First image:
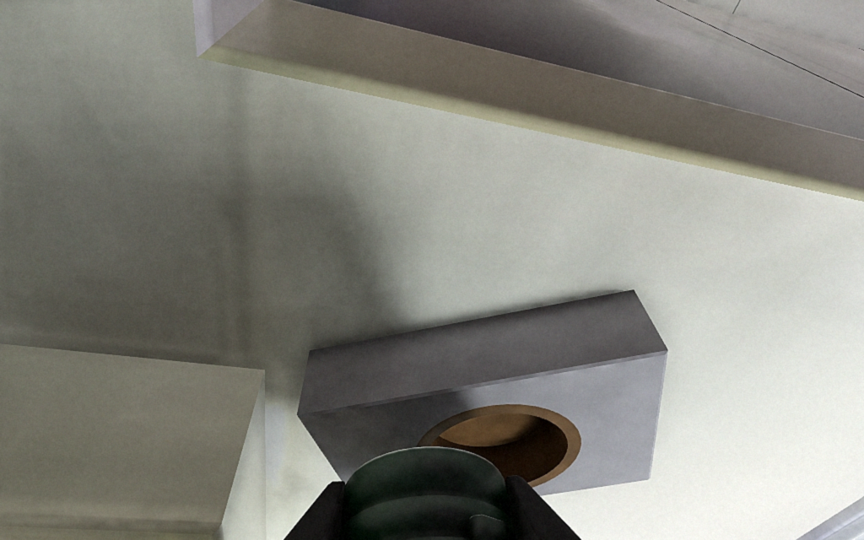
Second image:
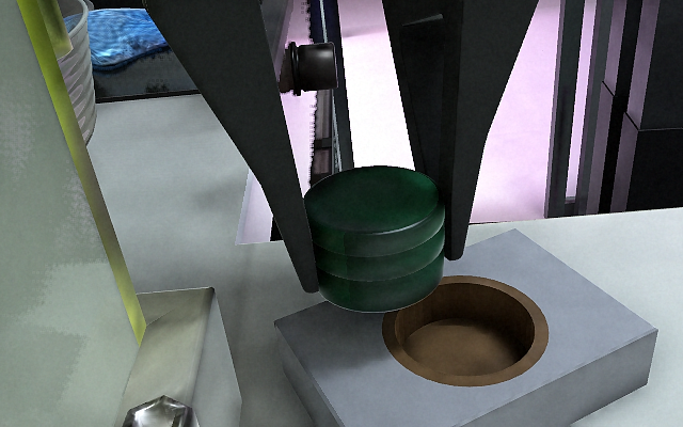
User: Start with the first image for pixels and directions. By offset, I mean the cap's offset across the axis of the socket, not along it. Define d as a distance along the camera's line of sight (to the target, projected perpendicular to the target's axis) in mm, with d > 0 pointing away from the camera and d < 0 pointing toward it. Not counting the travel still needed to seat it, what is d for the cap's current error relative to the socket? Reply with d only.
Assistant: -13.8
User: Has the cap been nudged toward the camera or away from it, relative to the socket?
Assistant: Toward it
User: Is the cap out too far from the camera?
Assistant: No
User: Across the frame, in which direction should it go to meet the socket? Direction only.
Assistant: right
